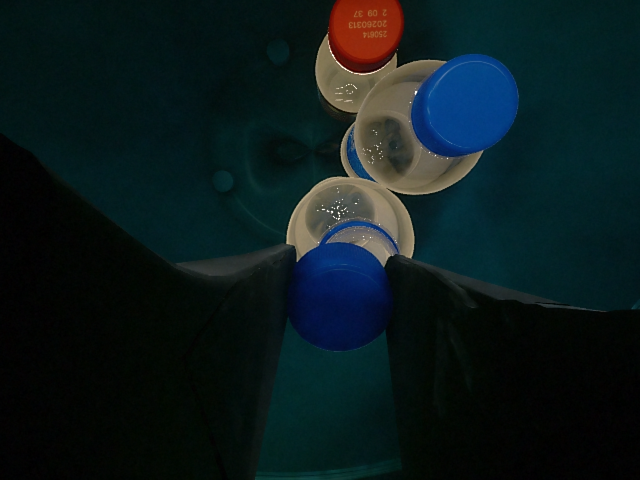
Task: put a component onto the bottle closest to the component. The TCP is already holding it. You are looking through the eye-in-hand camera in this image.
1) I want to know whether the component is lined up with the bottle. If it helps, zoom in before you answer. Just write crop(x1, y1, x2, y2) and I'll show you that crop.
crop(240, 210, 450, 420)
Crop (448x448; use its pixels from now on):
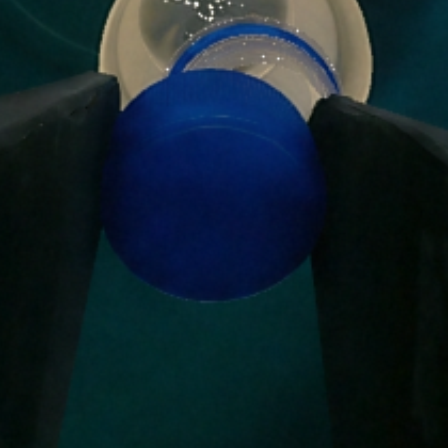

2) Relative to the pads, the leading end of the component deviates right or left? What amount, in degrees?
left, 2°

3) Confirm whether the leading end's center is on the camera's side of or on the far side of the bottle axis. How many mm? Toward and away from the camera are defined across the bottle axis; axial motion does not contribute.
far side, 1.3 mm

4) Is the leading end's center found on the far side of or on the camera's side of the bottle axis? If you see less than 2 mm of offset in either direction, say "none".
none

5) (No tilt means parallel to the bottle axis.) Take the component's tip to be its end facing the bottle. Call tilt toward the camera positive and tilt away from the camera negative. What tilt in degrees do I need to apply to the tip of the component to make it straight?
-11°

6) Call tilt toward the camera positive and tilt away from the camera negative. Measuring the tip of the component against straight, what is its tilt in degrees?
+11°
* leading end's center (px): (209, 165)
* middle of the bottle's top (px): (258, 134)
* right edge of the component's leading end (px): (313, 144)
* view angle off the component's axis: 29°
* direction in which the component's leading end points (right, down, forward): [0.01, -0.36, 0.93]
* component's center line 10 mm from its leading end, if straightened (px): (211, 189)
